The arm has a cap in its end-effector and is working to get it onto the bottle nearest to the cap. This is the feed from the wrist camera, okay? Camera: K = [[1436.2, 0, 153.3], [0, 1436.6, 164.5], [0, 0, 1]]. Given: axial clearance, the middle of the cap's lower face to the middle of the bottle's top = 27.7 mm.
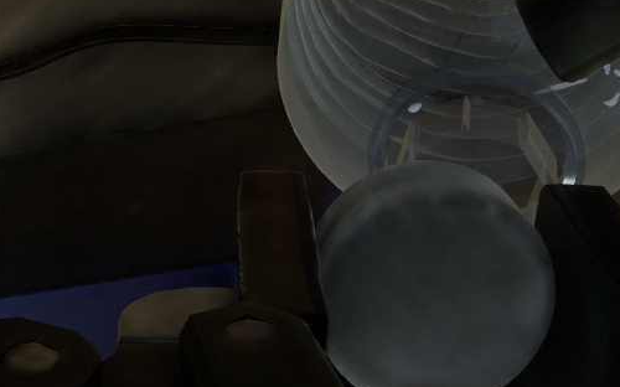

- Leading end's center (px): [417, 268]
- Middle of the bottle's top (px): [472, 194]
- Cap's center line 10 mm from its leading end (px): [434, 307]
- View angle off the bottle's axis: 31 deg
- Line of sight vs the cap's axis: 27 deg
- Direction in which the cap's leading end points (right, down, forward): [-0.01, -0.35, 0.94]
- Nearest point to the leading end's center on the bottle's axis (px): [466, 316]
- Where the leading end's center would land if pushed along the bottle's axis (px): [429, 151]

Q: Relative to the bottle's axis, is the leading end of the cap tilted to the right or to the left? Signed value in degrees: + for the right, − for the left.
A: -13

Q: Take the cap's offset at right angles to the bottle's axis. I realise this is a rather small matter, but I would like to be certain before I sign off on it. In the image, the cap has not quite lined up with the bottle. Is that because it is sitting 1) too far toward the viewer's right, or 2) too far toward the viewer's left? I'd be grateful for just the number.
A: 2

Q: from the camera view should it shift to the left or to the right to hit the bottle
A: to the right

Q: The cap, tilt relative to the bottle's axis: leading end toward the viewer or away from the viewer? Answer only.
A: Away

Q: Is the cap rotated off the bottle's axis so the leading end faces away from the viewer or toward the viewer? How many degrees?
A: 10 deg away

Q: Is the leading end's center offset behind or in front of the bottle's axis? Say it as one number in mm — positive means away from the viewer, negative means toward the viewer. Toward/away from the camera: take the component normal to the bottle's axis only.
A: -6.1
